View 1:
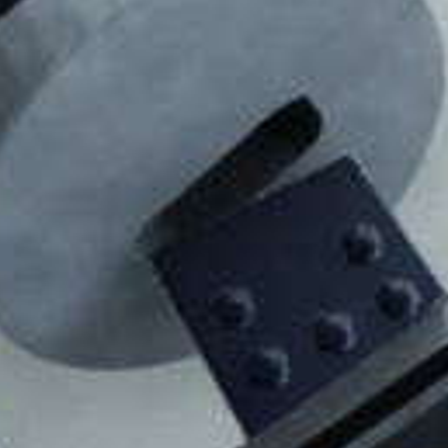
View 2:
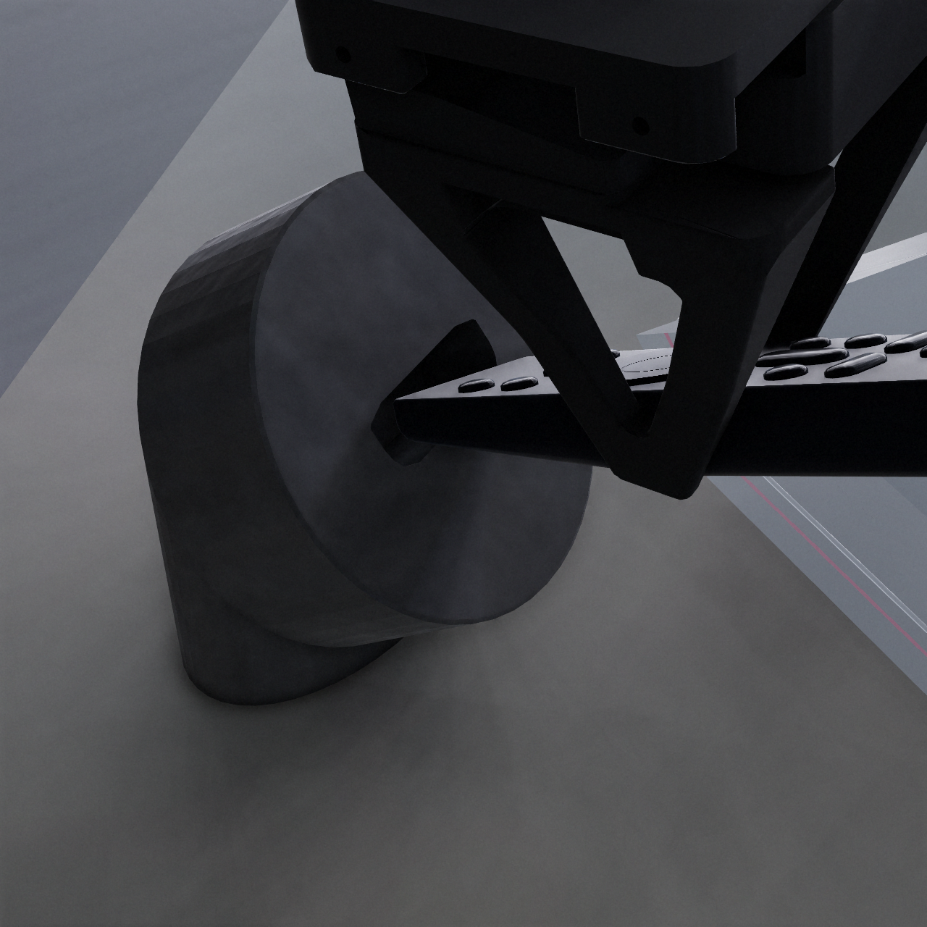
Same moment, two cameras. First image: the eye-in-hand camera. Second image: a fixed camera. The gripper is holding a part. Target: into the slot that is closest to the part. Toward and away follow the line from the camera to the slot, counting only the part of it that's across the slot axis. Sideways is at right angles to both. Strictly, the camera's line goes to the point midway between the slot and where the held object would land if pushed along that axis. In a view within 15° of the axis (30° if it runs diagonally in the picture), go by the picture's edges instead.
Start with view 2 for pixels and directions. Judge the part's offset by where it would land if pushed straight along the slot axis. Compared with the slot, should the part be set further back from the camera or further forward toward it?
Further forward
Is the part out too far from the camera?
Yes
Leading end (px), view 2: (463, 400)
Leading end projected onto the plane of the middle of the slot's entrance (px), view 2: (446, 405)
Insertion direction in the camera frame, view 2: [-0.69, 0.19, 0.70]
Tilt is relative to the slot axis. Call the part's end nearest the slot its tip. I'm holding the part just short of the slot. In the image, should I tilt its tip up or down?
Down
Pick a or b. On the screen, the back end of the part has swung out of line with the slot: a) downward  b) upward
a
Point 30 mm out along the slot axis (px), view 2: (548, 357)
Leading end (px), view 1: (251, 212)
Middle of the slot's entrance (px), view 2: (437, 392)
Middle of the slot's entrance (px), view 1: (228, 186)
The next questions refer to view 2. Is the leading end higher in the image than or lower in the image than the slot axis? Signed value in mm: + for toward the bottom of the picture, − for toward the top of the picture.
2.9
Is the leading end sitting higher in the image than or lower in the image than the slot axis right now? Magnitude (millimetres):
Lower, 2.9 mm
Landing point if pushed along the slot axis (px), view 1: (237, 194)
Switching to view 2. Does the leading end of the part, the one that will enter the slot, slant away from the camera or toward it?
away
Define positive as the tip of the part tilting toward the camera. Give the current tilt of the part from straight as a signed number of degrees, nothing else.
-3
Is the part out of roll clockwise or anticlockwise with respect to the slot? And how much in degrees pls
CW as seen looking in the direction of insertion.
Clockwise, 21°
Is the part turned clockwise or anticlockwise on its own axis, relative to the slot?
Clockwise
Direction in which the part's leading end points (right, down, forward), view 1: [-0.48, -0.73, 0.49]
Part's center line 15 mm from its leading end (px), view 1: (295, 284)
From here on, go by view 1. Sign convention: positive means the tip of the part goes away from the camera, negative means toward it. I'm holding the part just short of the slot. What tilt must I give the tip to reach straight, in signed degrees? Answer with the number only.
10
